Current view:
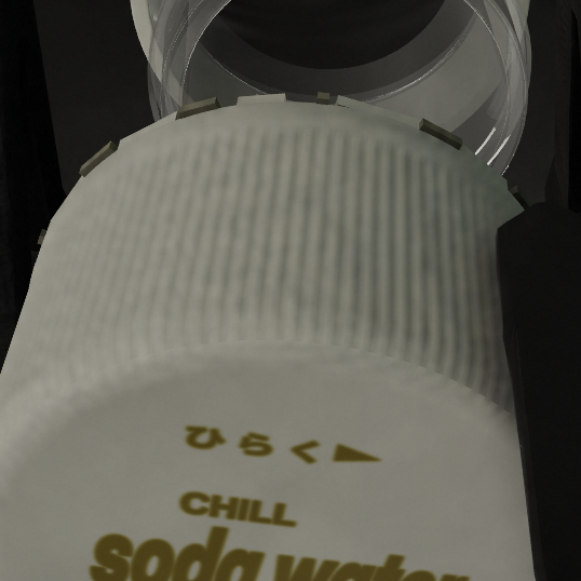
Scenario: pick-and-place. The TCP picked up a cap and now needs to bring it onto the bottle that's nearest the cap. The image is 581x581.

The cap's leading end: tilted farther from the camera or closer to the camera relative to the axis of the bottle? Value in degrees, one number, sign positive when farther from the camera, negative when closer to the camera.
+1
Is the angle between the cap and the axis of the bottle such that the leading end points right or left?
Right
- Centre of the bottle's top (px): [348, 114]
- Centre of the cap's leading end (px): [303, 316]
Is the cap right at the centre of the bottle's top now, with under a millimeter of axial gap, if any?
No
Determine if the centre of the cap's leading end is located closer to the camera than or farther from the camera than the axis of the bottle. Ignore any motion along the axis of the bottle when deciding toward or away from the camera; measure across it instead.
Farther
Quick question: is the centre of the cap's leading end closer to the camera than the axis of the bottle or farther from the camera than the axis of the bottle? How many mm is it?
4 mm farther
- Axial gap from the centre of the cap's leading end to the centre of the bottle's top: 15 mm
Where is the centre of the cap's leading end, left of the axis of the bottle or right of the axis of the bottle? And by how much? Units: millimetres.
4 mm left
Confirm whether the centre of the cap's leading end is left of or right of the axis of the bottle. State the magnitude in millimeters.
4 mm left
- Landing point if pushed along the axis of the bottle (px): [294, 168]
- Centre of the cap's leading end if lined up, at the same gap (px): [366, 258]
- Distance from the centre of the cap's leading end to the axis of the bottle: 6 mm
